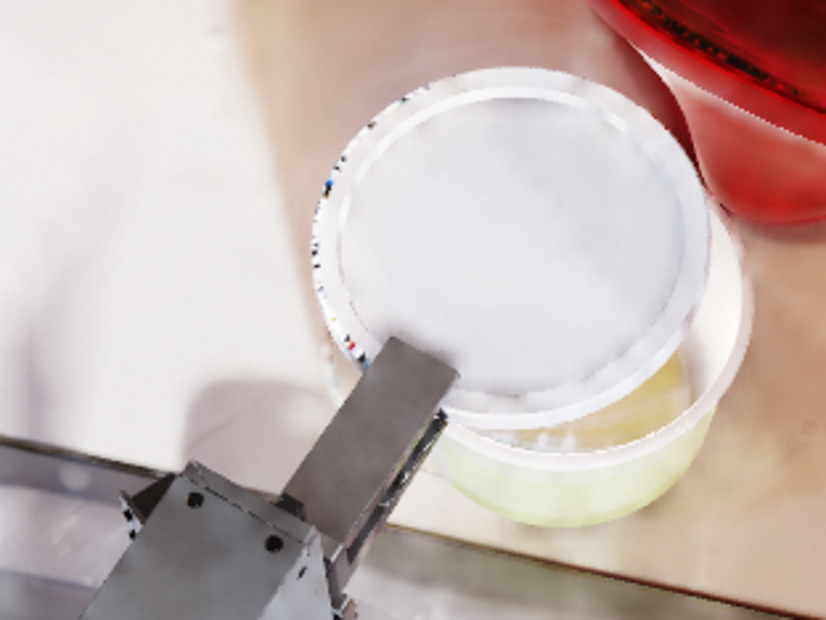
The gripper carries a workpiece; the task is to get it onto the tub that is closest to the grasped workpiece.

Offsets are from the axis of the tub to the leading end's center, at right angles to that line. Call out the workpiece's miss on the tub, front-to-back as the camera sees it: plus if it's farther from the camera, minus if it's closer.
+7 mm

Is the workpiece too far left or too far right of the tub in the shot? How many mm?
Left, 15 mm

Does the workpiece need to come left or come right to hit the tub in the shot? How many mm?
Right, 15 mm

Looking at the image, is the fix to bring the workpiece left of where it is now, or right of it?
The fix is to bring it right.
